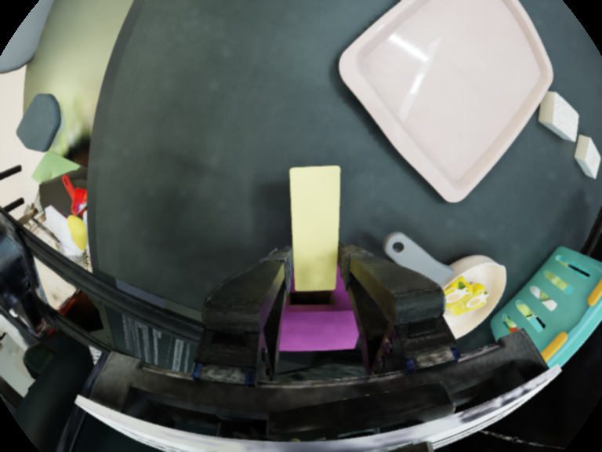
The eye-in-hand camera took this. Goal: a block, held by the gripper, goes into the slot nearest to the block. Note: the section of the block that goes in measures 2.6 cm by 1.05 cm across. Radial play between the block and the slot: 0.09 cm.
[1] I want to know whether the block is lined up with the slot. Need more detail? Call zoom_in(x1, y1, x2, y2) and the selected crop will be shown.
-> zoom_in(180, 130, 400, 350)
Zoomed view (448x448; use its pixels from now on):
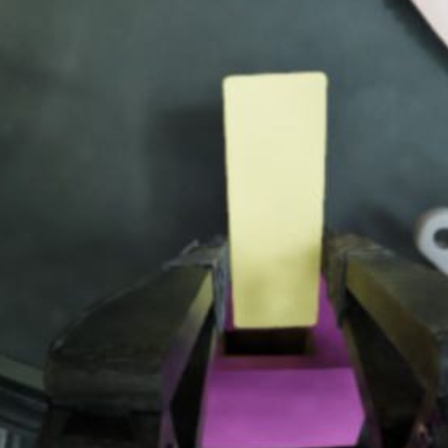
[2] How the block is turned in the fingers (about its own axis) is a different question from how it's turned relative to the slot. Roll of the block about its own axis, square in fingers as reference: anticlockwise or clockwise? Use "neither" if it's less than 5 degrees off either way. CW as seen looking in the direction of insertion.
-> neither
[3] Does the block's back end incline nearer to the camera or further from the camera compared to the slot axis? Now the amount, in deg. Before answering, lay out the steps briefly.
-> If it were straight, the block would be seen about 50° from end-on
It's seen about 56° from end-on
Its back end leans 56 - 50 = 6° further from the camera, so its leading end points nearer to the camera
Answer: 6 degrees further
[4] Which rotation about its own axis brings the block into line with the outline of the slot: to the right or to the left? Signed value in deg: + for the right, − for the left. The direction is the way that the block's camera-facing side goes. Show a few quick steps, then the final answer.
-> Across its leading end, its midline runs from [234, 320] to [314, 318]
Matched to the slot, that would run from [234, 321] to [314, 317]
So it's rolled about 2° to the left
Answer: +2
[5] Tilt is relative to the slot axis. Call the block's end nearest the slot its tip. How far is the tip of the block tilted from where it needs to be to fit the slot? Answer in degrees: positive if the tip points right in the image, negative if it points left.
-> +4°
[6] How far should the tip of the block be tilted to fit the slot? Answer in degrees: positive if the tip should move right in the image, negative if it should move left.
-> -4°
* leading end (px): [274, 319]
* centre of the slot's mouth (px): [266, 342]
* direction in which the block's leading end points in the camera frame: [0.03, 0.94, 0.34]
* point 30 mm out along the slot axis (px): [272, 267]
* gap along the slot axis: 8.7 mm
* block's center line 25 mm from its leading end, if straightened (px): [279, 254]
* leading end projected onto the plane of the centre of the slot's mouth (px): [273, 339]
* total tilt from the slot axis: 6 degrees
